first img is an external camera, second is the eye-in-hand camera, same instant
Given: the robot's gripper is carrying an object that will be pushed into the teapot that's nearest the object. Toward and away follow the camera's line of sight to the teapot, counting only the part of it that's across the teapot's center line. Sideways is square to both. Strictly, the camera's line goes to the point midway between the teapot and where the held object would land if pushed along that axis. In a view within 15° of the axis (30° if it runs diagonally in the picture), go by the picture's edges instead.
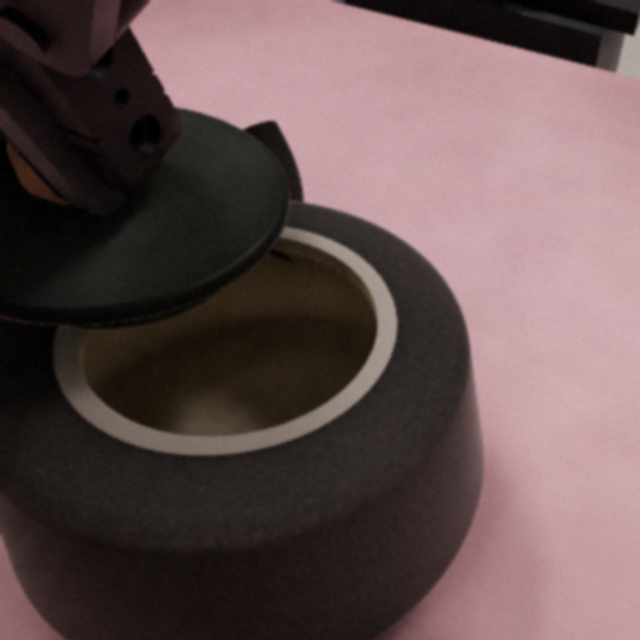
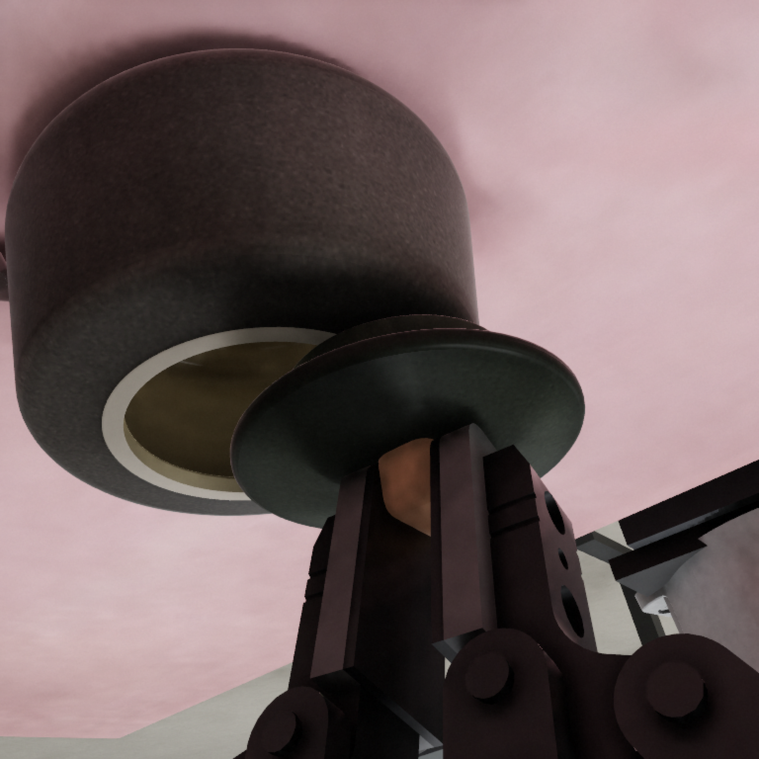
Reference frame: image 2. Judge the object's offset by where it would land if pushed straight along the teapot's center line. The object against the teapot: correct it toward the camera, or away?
away
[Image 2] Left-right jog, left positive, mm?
25.3 mm
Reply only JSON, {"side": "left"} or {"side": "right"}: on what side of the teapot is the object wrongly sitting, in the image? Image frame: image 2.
{"side": "right"}
